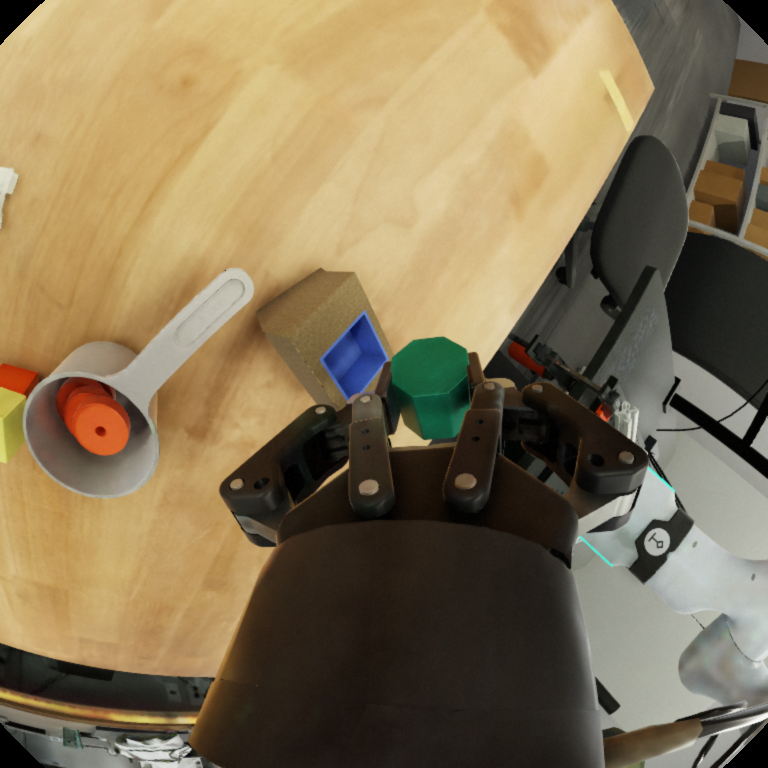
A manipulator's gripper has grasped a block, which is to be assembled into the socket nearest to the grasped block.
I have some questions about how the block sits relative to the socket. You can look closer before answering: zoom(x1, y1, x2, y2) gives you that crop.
zoom(240, 200, 500, 460)
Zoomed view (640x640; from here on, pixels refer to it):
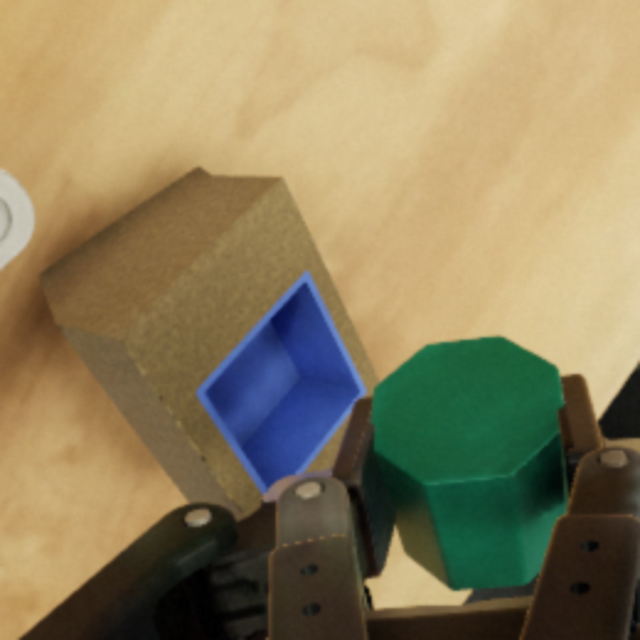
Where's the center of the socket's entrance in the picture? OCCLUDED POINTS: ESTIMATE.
[289, 391]
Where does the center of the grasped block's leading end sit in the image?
[415, 424]
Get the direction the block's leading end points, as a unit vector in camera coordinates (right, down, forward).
[-0.64, -0.47, 0.61]
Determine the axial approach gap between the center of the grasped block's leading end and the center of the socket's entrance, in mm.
38
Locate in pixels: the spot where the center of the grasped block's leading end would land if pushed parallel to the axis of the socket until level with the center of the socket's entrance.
[293, 392]
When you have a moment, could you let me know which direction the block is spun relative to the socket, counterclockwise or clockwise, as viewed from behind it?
Clockwise
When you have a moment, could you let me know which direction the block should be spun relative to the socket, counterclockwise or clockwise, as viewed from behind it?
Counterclockwise
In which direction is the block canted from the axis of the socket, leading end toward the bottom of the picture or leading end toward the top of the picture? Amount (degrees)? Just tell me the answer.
15° up
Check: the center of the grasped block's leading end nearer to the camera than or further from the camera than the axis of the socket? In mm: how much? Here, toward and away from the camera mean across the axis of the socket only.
1 mm further
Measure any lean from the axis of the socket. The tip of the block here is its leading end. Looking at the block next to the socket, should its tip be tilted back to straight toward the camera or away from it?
Its tip should be tilted back toward the camera.
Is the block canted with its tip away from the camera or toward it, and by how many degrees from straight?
Tip away from the camera, 2°
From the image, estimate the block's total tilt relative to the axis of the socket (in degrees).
15
